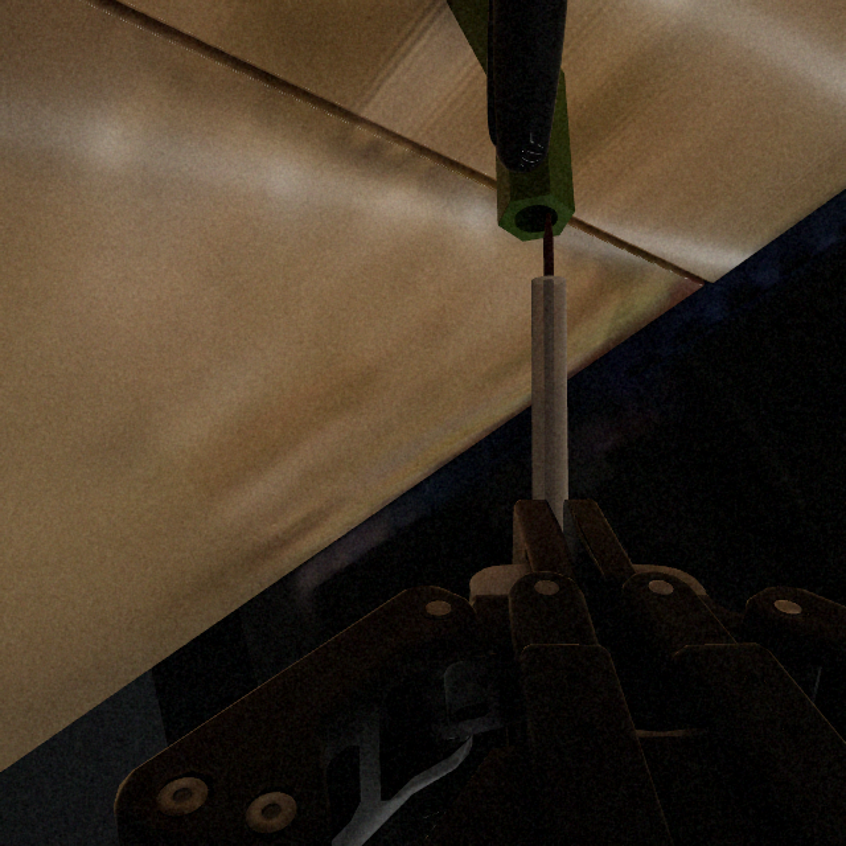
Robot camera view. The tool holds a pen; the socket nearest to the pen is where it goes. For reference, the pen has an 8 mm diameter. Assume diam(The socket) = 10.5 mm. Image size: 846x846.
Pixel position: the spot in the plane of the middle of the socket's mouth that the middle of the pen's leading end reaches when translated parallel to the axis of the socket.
[547, 203]
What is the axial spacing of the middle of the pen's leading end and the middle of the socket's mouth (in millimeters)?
3 mm
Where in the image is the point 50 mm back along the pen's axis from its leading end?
[549, 426]
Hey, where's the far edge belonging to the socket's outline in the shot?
[536, 232]
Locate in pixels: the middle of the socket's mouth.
[535, 219]
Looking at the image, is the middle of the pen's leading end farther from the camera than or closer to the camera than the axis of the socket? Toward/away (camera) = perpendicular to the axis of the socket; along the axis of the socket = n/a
Closer
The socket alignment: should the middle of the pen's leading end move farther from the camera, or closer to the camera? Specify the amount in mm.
Farther, 6 mm
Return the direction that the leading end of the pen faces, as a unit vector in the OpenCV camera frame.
[0.01, -1.00, 0.08]
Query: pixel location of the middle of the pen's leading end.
[548, 213]
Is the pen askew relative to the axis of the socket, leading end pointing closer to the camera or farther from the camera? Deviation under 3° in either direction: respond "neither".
Closer
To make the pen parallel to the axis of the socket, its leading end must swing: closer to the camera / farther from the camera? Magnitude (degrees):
Farther, 18°
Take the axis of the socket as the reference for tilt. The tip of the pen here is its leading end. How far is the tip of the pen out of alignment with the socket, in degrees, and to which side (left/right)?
3 degrees, right
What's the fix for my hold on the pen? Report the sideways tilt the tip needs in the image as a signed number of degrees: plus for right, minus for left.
-3°
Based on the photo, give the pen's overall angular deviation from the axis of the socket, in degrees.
18°
